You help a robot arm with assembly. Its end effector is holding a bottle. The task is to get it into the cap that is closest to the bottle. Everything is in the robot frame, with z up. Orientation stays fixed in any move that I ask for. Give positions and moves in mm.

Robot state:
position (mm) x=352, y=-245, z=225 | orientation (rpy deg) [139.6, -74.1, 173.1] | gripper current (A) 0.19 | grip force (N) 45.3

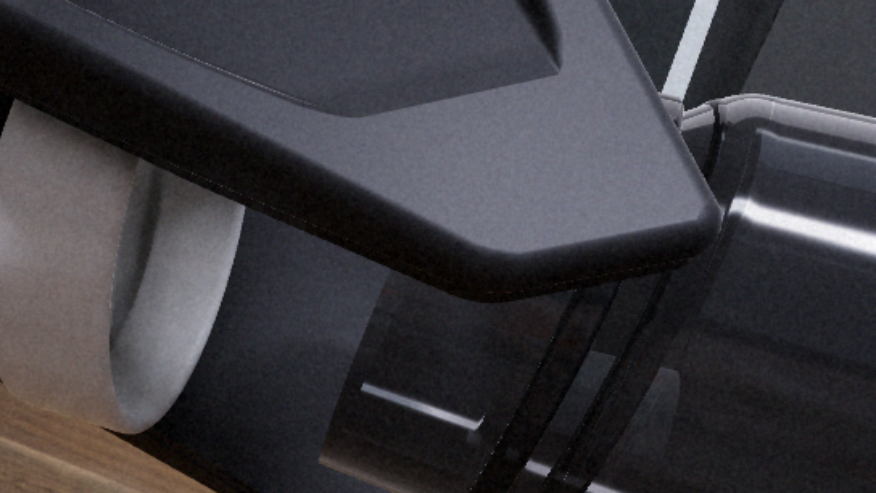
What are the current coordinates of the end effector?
x=352, y=-245, z=225

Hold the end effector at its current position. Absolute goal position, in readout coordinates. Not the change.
x=352, y=-245, z=225
